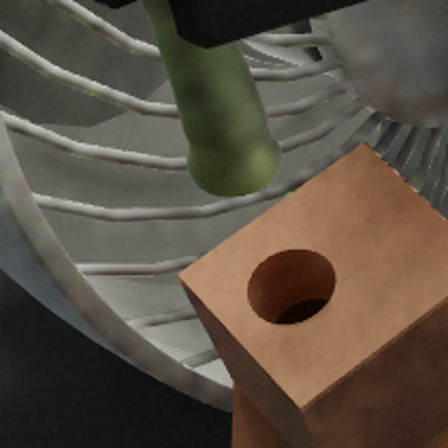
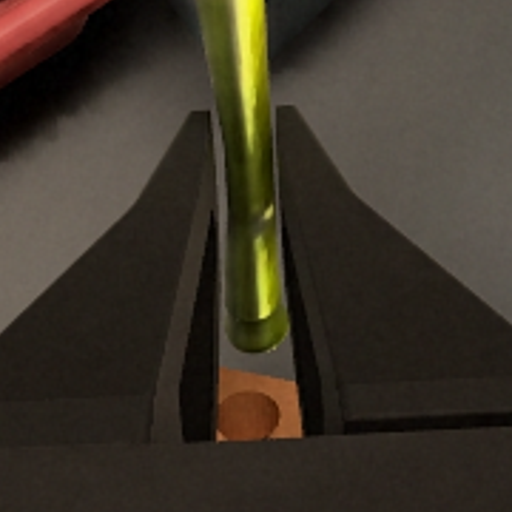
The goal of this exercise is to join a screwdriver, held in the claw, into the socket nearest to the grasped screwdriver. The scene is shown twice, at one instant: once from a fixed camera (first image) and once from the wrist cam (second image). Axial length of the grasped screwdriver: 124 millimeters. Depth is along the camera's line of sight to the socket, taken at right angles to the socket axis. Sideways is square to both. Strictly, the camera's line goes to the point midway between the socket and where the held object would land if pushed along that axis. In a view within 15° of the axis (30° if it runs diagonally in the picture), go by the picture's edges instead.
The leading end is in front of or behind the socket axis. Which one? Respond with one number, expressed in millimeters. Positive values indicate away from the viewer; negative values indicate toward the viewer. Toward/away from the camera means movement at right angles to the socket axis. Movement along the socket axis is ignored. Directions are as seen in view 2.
-1.7
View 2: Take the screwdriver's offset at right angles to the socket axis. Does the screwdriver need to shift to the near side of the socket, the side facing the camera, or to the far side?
far
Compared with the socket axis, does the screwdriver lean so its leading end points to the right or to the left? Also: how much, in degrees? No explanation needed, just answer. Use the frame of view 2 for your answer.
0.4° right
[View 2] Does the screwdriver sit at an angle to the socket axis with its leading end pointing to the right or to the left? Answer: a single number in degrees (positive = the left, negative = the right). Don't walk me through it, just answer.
-0.4
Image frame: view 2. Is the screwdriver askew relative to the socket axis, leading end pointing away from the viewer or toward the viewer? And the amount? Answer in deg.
5.7° away
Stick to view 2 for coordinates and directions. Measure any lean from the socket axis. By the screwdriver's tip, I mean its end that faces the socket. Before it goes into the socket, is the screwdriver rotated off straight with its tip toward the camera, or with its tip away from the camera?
It's rotated with its tip away from the camera.
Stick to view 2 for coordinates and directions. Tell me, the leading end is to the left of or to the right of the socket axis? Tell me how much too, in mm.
2.8 mm right
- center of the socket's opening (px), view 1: (291, 286)
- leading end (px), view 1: (239, 171)
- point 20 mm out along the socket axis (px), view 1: (254, 198)
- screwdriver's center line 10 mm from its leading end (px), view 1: (222, 113)
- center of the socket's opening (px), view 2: (246, 415)
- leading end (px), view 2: (256, 332)
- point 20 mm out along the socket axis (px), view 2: (239, 333)
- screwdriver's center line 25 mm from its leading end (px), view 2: (247, 222)
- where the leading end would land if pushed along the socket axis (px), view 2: (263, 422)
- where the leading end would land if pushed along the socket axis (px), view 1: (281, 269)
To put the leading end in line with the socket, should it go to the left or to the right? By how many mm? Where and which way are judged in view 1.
0.4 mm right
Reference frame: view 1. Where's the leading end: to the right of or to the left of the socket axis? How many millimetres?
0.4 mm left
